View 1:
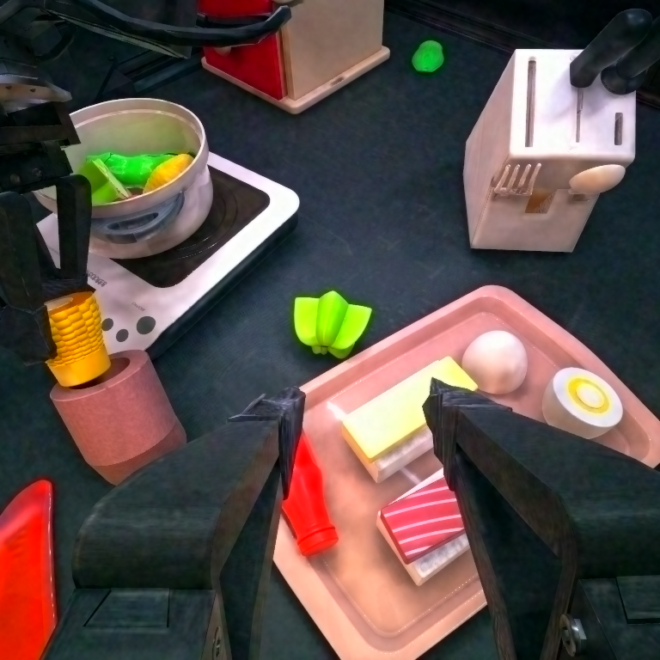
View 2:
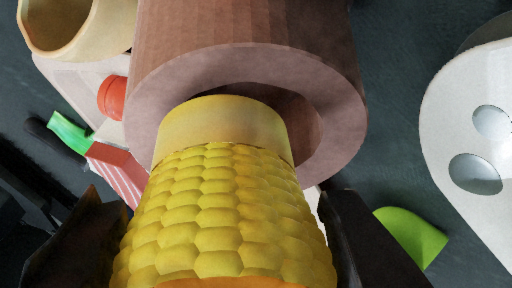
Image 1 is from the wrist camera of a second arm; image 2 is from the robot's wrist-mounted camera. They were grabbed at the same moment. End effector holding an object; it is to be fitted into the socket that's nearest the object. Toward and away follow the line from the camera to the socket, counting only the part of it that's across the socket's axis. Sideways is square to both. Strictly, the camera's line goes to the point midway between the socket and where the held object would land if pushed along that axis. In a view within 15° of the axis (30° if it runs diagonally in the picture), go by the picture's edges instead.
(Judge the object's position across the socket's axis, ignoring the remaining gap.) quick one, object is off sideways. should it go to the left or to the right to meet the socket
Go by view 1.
to the right
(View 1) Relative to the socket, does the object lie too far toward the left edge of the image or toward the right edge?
It lies too far toward the left edge.
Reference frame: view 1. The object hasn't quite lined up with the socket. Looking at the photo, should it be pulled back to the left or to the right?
It should be pulled back to the right.
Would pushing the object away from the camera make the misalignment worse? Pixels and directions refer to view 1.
No
